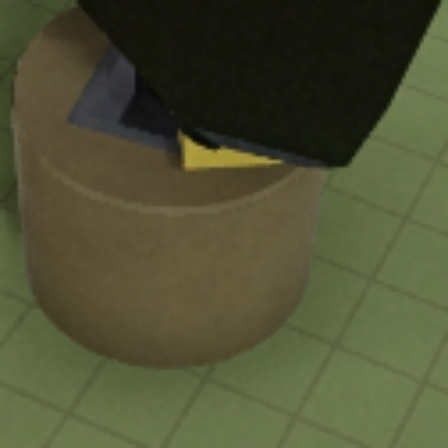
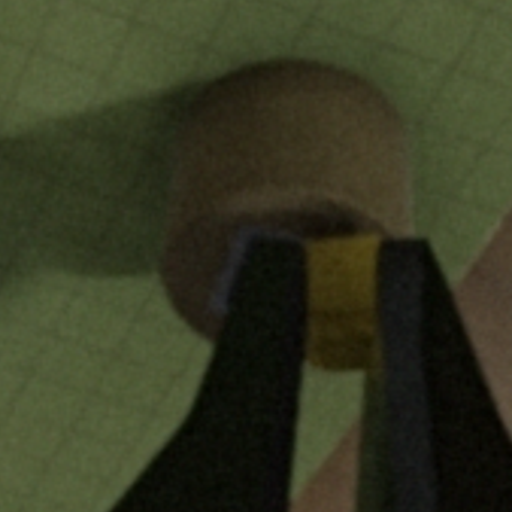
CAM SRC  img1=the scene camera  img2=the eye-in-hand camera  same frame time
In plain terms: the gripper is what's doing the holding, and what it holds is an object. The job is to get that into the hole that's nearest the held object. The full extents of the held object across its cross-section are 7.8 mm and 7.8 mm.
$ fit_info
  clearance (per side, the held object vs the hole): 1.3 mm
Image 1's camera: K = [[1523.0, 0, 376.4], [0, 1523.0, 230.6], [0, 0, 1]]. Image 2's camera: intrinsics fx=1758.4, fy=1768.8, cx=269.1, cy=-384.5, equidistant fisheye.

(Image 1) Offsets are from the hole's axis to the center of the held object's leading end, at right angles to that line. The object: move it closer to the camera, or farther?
Farther

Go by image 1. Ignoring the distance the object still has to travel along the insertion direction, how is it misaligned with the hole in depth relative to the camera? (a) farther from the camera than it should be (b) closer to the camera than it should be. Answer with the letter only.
b

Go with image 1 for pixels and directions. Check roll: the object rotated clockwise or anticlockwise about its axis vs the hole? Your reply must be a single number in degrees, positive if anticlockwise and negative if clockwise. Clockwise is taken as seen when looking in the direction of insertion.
26.1

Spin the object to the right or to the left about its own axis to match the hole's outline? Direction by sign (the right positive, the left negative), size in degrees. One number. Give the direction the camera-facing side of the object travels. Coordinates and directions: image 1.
-26.1

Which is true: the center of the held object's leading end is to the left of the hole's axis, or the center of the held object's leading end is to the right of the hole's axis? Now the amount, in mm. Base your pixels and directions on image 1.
right, 4.4 mm

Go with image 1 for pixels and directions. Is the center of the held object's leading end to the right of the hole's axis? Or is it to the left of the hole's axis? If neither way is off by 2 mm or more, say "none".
right

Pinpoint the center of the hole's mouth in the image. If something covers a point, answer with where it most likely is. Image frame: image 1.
(174, 88)

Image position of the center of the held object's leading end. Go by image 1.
(230, 127)

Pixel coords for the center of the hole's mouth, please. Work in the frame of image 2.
(286, 281)

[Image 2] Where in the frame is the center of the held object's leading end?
(346, 266)

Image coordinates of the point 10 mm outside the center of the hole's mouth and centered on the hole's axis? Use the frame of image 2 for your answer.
(283, 356)

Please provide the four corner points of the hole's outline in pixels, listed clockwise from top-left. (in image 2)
(249, 235), (352, 257), (321, 325), (222, 304)

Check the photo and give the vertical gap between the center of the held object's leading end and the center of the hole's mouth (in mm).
2.2 mm

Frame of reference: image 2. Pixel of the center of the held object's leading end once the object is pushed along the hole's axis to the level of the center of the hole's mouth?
(347, 250)

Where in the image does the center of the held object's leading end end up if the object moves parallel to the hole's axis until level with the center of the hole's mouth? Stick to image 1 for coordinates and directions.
(229, 147)

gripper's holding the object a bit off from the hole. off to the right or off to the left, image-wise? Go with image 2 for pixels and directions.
to the right

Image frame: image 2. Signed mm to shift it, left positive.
5.8 mm

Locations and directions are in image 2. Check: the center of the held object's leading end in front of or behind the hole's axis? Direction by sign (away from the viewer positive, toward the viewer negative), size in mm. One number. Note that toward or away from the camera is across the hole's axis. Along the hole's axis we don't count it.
-4.6
